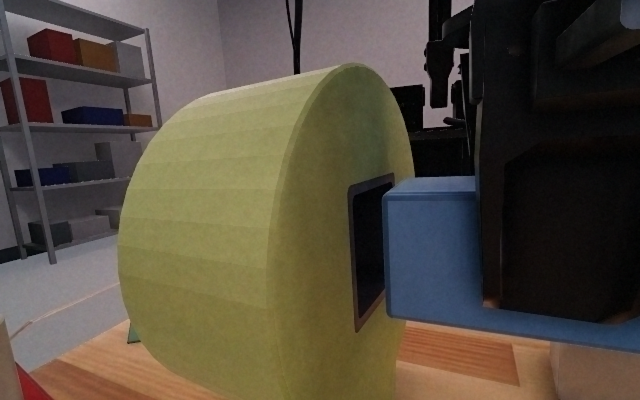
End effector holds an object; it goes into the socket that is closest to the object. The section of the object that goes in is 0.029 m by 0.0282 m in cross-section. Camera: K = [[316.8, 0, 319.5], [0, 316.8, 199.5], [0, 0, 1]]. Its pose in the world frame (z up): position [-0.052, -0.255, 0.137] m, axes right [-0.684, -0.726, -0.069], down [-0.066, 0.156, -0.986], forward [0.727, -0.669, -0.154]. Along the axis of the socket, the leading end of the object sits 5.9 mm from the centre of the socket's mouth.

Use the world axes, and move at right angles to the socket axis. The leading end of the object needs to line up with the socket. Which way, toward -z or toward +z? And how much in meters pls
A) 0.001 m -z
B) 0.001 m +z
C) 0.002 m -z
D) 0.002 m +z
C
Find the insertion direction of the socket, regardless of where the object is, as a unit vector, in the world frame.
[0.96, 0.29, 0.00]
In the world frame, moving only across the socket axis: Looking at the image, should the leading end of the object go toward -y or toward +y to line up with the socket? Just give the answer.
-y
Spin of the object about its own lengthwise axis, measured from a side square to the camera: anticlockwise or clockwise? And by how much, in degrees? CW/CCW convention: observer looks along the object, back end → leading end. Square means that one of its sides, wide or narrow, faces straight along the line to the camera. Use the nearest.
anticlockwise, 18 deg
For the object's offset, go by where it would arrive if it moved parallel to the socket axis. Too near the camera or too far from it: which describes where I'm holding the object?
Too near the camera.
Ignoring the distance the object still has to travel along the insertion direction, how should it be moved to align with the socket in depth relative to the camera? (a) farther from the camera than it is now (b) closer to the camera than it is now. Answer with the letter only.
a
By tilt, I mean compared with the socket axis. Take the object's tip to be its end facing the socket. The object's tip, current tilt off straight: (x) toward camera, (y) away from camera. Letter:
x
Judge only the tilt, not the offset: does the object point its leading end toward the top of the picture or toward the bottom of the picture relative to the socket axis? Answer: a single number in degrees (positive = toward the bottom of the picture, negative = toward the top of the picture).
2
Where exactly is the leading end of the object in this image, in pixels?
(394, 239)
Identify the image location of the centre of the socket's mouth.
(377, 242)
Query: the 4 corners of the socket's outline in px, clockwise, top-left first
(352, 196), (392, 181), (395, 275), (358, 320)
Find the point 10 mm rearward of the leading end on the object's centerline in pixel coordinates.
(436, 242)
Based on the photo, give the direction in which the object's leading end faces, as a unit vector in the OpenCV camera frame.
[-0.91, 0.00, 0.41]
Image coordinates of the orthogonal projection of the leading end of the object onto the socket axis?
(398, 244)
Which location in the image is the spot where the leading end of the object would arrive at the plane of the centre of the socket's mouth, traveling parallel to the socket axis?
(372, 237)
